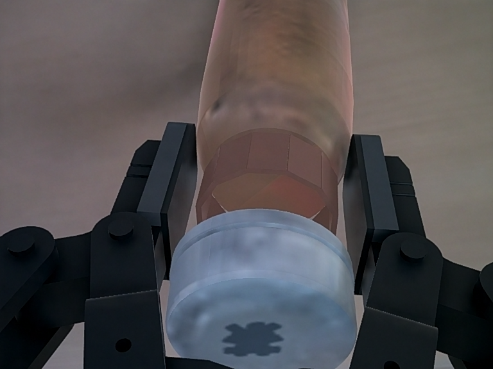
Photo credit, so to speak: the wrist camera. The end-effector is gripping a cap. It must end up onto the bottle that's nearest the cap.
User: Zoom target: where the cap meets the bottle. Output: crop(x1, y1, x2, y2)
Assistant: crop(80, 60, 370, 350)
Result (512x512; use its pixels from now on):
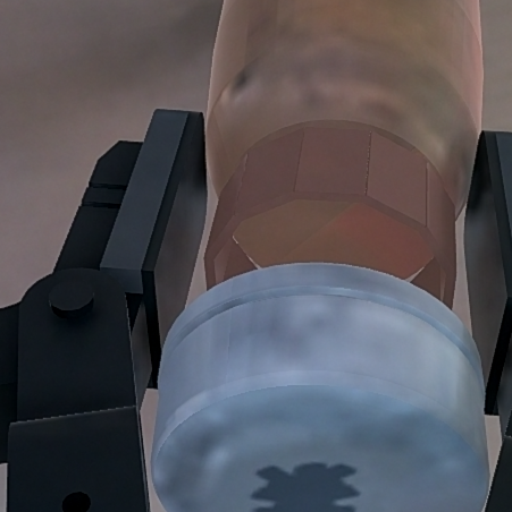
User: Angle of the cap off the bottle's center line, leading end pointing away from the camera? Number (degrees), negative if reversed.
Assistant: 0
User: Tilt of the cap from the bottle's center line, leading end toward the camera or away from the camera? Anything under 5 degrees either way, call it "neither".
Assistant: neither
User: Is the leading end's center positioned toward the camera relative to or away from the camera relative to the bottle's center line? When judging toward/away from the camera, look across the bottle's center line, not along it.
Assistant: away
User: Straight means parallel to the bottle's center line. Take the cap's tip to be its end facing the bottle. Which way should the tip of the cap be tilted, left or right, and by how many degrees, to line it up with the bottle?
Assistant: Right, 3 degrees
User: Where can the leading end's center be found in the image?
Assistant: x=320, y=376
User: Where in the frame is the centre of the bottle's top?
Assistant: x=328, y=289
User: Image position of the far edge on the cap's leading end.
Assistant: x=308, y=470
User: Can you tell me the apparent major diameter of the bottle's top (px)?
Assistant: 255 px
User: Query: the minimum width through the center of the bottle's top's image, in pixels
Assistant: 180 px
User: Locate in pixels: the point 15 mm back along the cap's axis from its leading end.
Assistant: x=315, y=476
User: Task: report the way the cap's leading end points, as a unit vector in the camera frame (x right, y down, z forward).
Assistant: [0.06, -0.65, 0.76]
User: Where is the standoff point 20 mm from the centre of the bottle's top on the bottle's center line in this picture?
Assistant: x=313, y=404
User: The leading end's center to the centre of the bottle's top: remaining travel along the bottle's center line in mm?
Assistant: 13.7 mm
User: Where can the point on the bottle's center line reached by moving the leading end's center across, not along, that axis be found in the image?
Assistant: x=318, y=365
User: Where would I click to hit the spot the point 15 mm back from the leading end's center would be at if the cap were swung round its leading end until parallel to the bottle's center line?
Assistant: x=308, y=475
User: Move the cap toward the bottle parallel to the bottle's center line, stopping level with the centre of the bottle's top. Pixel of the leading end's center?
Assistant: x=330, y=301
